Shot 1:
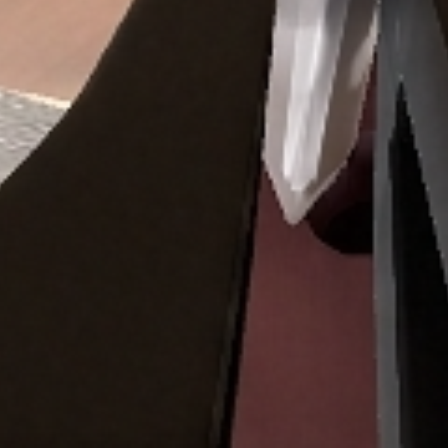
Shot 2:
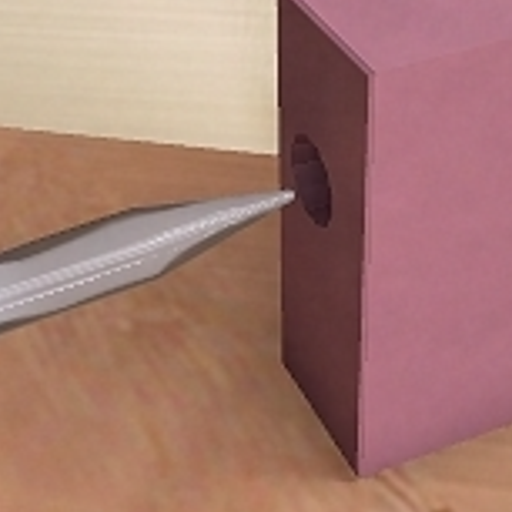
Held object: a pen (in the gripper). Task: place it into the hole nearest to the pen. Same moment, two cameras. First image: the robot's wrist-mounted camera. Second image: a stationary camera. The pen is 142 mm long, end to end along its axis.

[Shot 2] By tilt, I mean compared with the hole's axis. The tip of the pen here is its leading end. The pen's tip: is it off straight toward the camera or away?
Toward, by 14°.
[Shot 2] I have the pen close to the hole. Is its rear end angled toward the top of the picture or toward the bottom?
Bottom
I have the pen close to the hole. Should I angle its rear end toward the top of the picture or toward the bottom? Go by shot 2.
Top
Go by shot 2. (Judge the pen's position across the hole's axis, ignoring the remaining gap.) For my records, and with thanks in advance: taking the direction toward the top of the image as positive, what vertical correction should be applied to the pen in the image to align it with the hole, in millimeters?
+0.8 mm
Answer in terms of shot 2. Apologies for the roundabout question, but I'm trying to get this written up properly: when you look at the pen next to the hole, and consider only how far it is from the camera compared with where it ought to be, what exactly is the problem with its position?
It's too close to the camera
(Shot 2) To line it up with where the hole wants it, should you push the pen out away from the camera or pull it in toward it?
Push out
